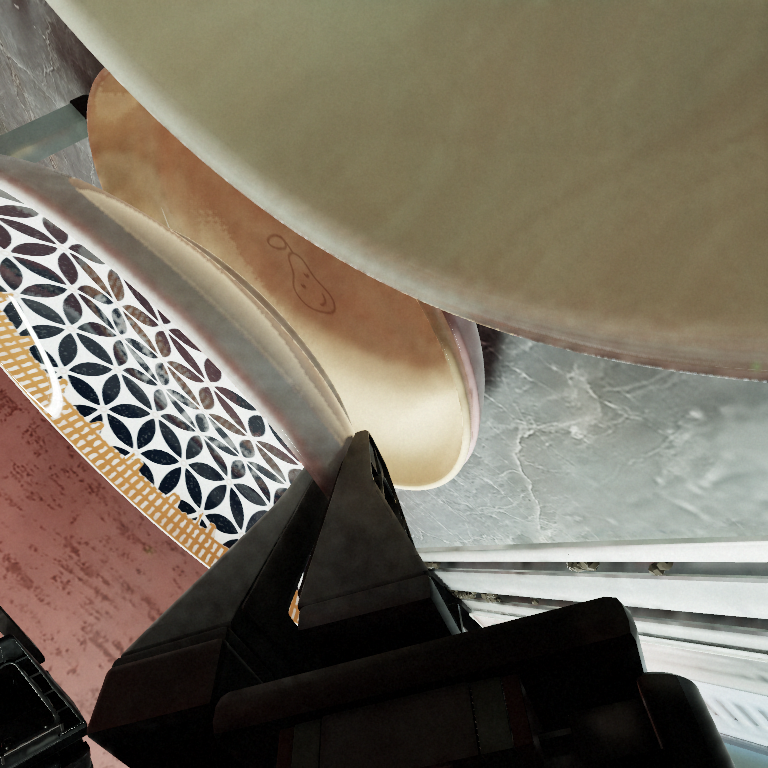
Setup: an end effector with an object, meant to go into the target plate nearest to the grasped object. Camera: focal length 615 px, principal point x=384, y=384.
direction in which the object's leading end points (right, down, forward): [0.57, -0.64, 0.52]

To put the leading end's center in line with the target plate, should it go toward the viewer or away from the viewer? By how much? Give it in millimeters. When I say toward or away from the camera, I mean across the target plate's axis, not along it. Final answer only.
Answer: away, 11 mm
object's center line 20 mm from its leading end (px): x=181, y=405

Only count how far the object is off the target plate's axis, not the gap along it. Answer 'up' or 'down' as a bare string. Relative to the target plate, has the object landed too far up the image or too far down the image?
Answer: down

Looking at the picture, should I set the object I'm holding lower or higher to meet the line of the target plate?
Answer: higher

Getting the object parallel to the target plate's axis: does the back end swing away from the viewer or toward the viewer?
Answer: away
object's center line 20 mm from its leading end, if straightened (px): x=179, y=406
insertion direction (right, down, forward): [0.62, -0.65, 0.44]
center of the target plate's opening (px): x=264, y=315
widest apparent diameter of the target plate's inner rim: 520 px
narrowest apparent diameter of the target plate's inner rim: 203 px
